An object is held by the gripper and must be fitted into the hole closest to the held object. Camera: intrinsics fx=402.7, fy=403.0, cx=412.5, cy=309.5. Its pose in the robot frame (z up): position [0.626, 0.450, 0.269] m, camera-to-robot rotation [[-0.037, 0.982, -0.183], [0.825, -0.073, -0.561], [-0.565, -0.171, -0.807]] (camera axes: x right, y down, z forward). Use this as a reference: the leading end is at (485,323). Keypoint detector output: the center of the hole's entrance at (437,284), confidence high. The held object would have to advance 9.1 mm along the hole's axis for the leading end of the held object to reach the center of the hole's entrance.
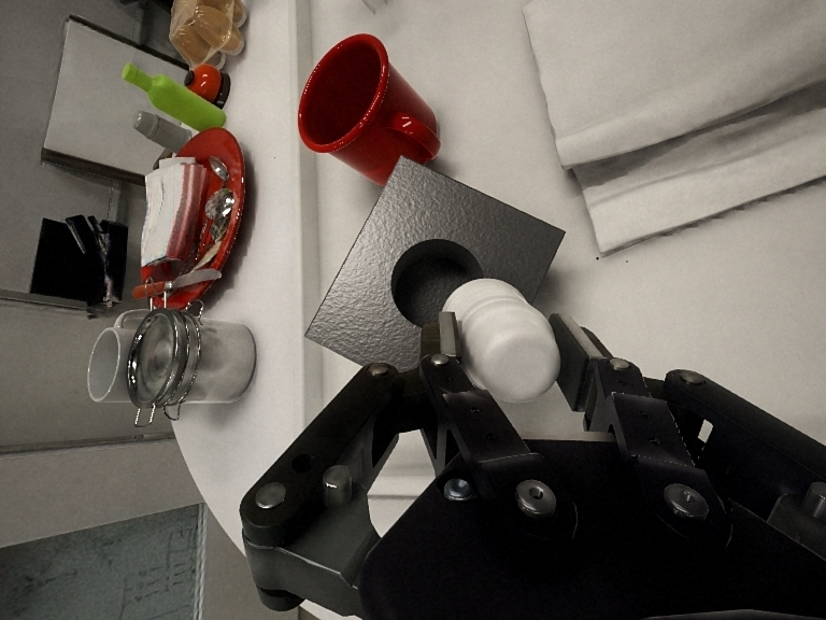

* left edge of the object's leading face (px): (439,323)
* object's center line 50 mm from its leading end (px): (505,349)
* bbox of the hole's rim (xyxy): [390, 239, 484, 330]
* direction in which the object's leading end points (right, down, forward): [0.02, -0.17, 0.99]
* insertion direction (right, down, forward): [0.01, 0.14, 0.99]
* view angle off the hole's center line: 12 degrees
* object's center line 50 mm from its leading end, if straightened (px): (507,310)
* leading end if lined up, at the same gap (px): (438,280)
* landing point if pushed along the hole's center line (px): (482,325)
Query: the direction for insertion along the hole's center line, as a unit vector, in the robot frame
[-0.05, -0.56, -0.83]
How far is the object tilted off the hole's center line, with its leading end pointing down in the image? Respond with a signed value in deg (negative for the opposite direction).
-17
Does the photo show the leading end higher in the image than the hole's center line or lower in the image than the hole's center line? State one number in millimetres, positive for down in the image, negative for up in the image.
22
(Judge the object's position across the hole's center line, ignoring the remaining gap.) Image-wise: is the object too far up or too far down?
Too far down
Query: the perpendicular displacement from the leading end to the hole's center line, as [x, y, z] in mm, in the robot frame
[-21.2, -19.5, 14.3]
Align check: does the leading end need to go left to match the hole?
yes
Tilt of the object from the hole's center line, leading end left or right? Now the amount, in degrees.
0 degrees
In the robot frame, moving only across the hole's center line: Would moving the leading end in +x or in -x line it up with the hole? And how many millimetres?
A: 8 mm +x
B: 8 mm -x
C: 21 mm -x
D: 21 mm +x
C
